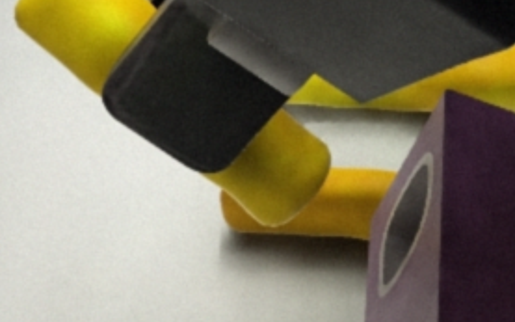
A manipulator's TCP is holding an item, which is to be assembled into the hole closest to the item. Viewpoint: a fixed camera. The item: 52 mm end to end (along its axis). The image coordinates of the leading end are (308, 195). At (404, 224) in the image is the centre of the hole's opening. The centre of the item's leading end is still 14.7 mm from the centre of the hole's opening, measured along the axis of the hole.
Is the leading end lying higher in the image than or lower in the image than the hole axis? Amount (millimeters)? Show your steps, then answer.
Leading end at (308, 195), hole at (404, 224)
Gap along the axis ≈ 14.7 mm
Pushed straight in, it lands at (397, 226)
Its miss has a component of 3.9 px down in the image
Scale that way ≈ 6.58 px/mm
Offset = 3.9 / 6.58 = 0.6 mm
Final answer: 0.6 mm lower

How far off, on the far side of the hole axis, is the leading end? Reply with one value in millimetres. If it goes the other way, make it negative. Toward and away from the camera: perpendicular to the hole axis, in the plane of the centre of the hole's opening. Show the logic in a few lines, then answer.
Leading end at (308, 195), hole at (404, 224)
Gap along the axis ≈ 14.7 mm
Pushed straight in, it lands at (397, 226)
Its miss has a component of 6.2 px away from the camera
Scale that way ≈ 1.59 px/mm
Offset = 6.2 / 1.59 = 3.9 mm
Final answer: 3.9

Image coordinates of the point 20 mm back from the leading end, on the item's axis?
(207, 114)

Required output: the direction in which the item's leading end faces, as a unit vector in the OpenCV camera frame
[0.74, 0.62, 0.27]

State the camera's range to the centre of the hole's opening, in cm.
40.2 cm

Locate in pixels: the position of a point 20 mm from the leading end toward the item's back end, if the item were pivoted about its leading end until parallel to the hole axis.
(184, 153)
